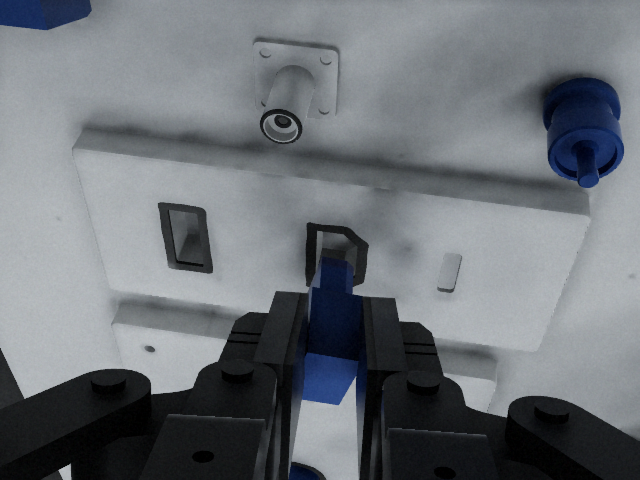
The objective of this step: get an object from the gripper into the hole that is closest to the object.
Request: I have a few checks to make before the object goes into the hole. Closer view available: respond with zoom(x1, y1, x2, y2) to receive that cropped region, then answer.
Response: zoom(220, 160, 490, 430)
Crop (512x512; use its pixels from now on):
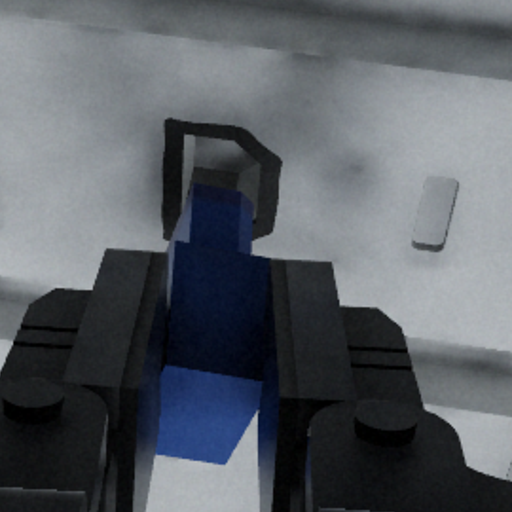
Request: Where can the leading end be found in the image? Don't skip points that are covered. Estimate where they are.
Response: [209, 226]
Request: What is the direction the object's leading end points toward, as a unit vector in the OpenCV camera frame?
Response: [0.06, -0.79, 0.62]
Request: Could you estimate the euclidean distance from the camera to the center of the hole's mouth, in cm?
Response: 18.6 cm
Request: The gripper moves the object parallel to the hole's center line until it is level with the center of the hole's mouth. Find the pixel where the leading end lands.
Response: [217, 187]
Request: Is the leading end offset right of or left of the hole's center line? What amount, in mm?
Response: 0.3 mm left
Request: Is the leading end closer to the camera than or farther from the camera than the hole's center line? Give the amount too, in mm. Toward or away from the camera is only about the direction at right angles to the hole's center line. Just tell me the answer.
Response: 0.3 mm closer
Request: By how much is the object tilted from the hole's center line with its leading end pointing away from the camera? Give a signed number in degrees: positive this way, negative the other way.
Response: -5
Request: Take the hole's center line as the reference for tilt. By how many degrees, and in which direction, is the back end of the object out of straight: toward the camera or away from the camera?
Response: 5°, away from the camera
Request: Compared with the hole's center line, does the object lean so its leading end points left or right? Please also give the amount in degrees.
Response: 6 degrees left
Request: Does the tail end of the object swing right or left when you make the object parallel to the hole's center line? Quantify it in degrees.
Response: 6 degrees left
